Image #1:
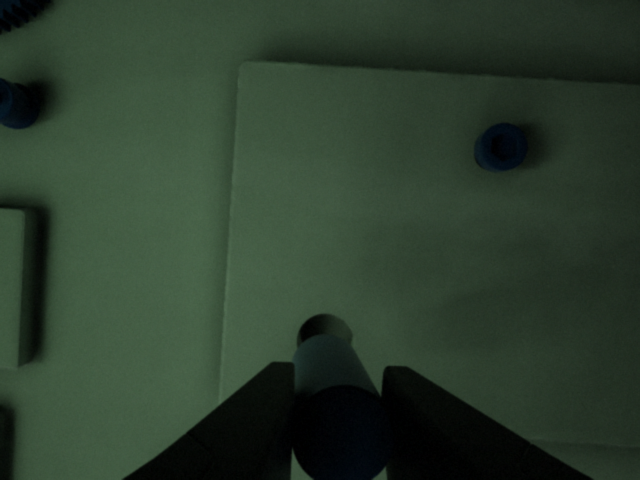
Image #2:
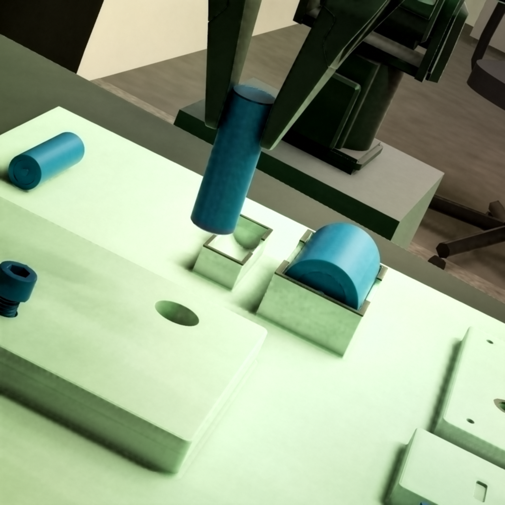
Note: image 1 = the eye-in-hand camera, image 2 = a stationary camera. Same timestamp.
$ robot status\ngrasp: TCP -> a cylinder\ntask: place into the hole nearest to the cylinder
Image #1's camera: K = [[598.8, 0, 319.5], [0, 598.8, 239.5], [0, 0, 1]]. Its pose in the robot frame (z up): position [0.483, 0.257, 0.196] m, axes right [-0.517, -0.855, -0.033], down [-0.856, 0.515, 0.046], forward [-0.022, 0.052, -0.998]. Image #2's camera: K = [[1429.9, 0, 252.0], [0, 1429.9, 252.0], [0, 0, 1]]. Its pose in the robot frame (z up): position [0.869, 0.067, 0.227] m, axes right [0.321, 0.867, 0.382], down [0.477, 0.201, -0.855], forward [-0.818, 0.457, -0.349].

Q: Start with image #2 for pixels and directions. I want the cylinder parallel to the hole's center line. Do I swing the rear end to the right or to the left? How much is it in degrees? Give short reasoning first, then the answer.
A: Leading end at [212, 224]
30 mm back along its center line: [237, 146]
If it were straight, that would be at [245, 148]
The difference has a component of 7.5 px to the left
At about 2.95 px/mm, that's 7.5 / 2.95 = 2.5 mm
Its rear end leans asin(2.5 / 30) = 5° that way, so its leading end points to the right
Answer: right, 5°
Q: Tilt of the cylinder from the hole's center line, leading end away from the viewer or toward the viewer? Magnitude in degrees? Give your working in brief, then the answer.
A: If it were straight, the cylinder would be seen about 70° from end-on
It's seen about 68° from end-on
Its rear end leans 70 - 68 = 2° toward the viewer, so its leading end points away from the viewer
Answer: away, 2°
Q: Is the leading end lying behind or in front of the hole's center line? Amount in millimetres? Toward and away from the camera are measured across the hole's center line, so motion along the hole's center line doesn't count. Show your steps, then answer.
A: Image #2: leading end at [212, 224], hole at [176, 312]
Image #1: leading end at [325, 367], hole at [325, 341]
Let g be the gap along the axis, d the offset away from image #2's camera, and s the offset to the right in image #2
s ≈ -0.9 mm
In image #2 it looks 32.9 mm out along the axis: 0.91 g + 0.4 d = 32.9
In image #1 it looks 5.9 mm out along the axis: 0.21 g + 0.96 d + 0.17 s = 5.9
Solving: g = 36.9 mm, d = -1.8 mm
Answer: in front, 1.8 mm
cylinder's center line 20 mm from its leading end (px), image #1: [330, 388]
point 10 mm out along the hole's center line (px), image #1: [324, 349]
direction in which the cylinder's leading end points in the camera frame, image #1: [-0.05, 0.00, 1.00]
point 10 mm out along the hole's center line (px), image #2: [187, 289]
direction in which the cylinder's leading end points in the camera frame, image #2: [-0.30, 0.87, 0.39]
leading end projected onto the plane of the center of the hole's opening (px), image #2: [173, 313]
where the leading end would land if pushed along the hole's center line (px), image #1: [328, 335]
